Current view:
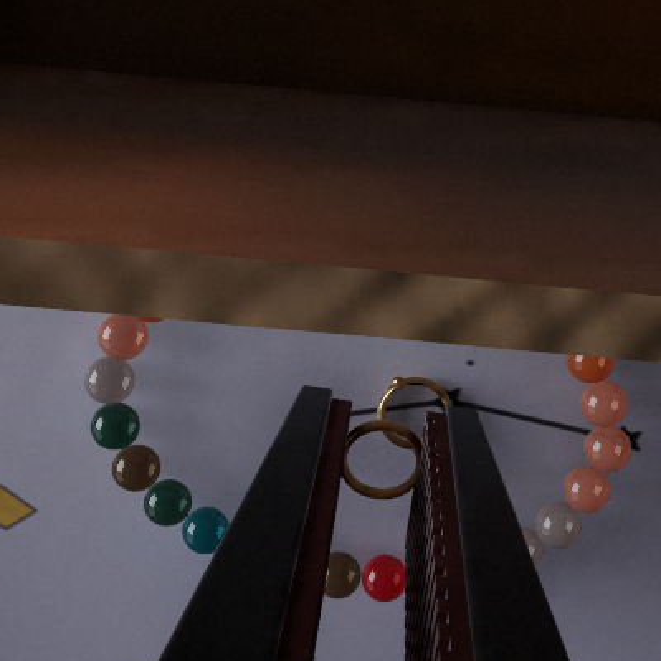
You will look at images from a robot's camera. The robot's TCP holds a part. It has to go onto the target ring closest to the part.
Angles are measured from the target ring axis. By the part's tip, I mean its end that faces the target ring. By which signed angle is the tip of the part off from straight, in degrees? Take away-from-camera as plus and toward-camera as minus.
-7°

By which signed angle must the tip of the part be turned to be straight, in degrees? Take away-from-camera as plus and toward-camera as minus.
+7°

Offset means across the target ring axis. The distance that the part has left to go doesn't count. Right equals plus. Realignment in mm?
4.4 mm

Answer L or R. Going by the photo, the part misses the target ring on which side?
L
